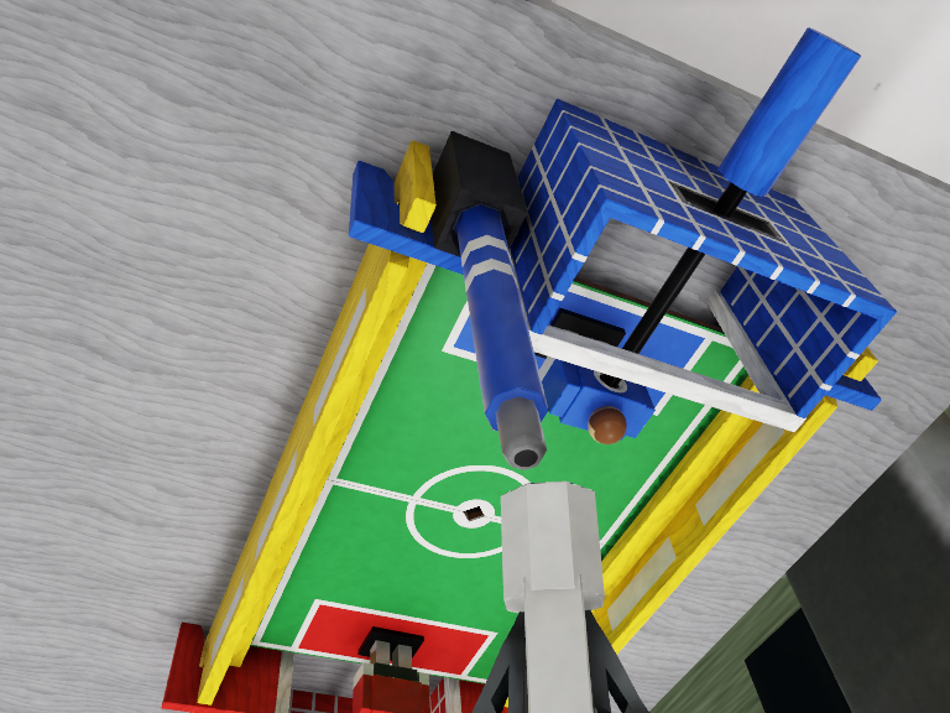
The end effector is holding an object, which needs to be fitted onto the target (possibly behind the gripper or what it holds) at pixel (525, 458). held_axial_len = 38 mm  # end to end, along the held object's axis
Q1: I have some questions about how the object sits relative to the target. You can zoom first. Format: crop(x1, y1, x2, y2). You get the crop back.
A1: crop(400, 370, 740, 710)
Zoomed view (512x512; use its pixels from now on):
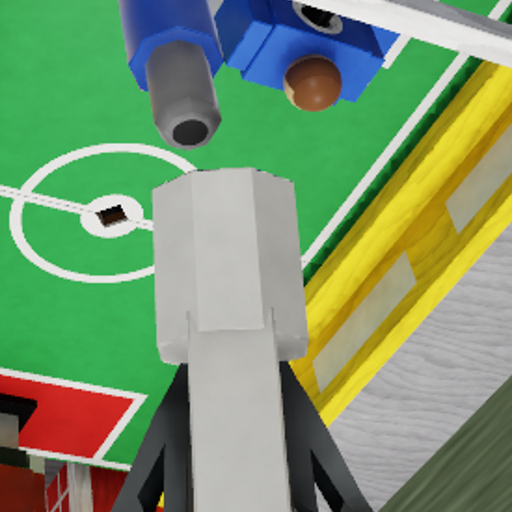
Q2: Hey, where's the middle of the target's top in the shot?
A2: [190, 132]
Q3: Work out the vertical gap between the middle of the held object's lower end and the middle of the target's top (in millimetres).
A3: 12.3 mm
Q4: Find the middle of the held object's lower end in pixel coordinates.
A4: [223, 194]
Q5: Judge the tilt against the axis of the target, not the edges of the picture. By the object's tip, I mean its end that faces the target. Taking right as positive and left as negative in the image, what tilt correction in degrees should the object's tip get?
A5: -8.0°
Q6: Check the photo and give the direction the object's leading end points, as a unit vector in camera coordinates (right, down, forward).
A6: [-0.01, -0.85, 0.52]
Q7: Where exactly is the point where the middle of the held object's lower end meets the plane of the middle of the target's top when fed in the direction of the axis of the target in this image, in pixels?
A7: [207, 120]
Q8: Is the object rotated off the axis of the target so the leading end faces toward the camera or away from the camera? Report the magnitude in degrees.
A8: Toward, 20.3 degrees
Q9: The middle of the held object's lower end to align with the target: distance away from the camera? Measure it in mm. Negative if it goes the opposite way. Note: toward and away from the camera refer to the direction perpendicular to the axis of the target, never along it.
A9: 1.5
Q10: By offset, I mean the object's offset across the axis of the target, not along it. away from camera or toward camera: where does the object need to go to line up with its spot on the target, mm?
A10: away from camera, 1.5 mm
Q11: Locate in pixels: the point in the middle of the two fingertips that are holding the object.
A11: [233, 369]
